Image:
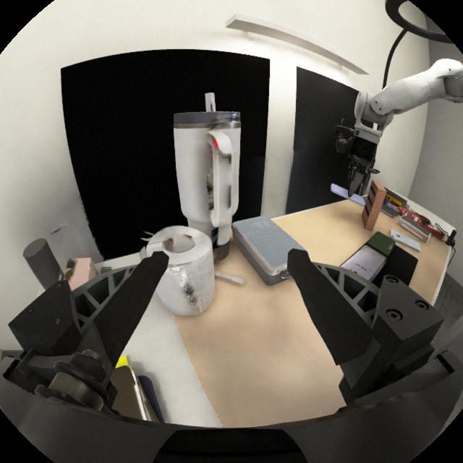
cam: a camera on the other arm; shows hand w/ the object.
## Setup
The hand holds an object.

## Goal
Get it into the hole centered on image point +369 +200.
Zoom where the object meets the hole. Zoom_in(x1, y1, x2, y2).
zoom_in(300, 160, 400, 260)
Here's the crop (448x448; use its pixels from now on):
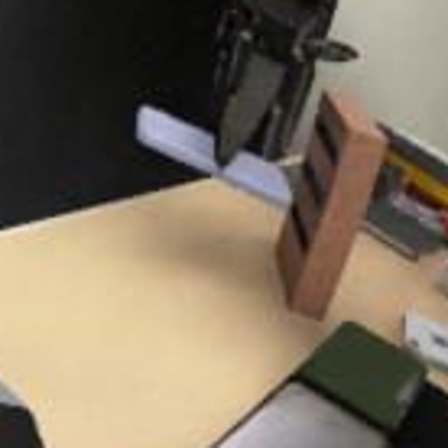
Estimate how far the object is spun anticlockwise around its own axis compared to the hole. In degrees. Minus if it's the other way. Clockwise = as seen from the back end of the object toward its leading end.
1
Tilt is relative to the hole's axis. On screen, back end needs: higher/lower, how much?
Lower, 9°
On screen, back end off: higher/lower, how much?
Higher, 9°
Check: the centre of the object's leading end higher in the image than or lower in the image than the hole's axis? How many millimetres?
Lower, 10.1 mm
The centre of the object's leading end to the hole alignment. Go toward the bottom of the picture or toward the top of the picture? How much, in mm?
Up, 10.1 mm
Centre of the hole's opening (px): (312, 183)
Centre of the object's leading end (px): (286, 190)
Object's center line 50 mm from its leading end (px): (223, 160)
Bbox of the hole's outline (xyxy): [304, 161, 321, 208]
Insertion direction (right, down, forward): [0.89, 0.26, -0.37]
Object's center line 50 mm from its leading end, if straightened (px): (219, 171)
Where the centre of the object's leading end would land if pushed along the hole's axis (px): (305, 196)
